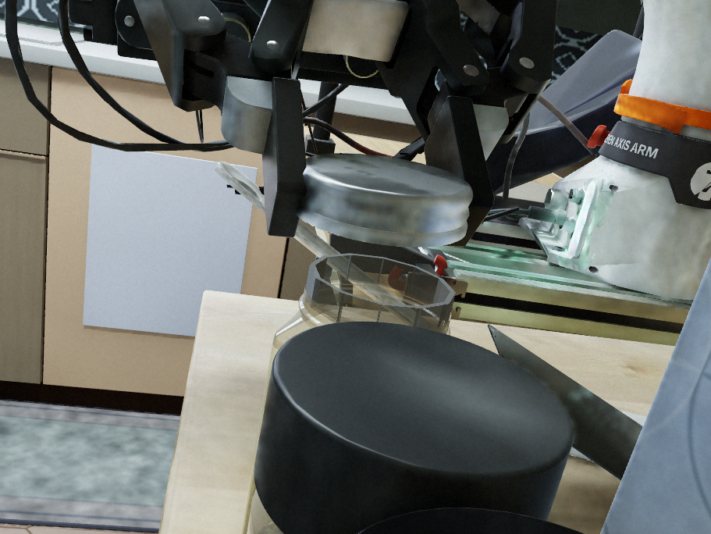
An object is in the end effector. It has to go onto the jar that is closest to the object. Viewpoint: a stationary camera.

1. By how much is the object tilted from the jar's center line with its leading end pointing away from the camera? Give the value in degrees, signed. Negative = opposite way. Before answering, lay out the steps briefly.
Leading end at (378, 217)
10 mm back along its center line: (384, 178)
If it were straight, that would be at (386, 178)
The difference has a component of 0.3 px closer to the camera
At about 0.71 px/mm, that's 0.3 / 0.71 = 0.4 mm
Its top leans asin(0.4 / 10) = 2° that way, so its leading end points farther from the camera
Answer: 2

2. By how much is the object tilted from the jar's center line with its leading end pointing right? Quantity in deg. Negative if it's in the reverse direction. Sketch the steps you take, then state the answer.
Leading end at (378, 217)
10 mm back along its center line: (384, 178)
If it were straight, that would be at (386, 178)
The difference has a component of 1.7 px left
At about 4.04 px/mm, that's 1.7 / 4.04 = 0.4 mm
Its top leans asin(0.4 / 10) = 2° that way, so its leading end points right
Answer: 2

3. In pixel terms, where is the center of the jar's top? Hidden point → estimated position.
(382, 278)

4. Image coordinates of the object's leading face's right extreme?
(466, 231)

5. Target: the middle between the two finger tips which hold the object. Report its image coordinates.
(378, 226)

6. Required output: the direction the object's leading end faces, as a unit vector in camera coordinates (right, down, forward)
[-0.12, 0.92, 0.38]

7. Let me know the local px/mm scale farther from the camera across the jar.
1.2

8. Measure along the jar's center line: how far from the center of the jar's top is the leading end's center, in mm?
15.4 mm

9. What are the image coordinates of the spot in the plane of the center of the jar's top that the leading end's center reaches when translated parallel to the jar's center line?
(367, 273)

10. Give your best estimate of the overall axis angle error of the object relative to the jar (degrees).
4°
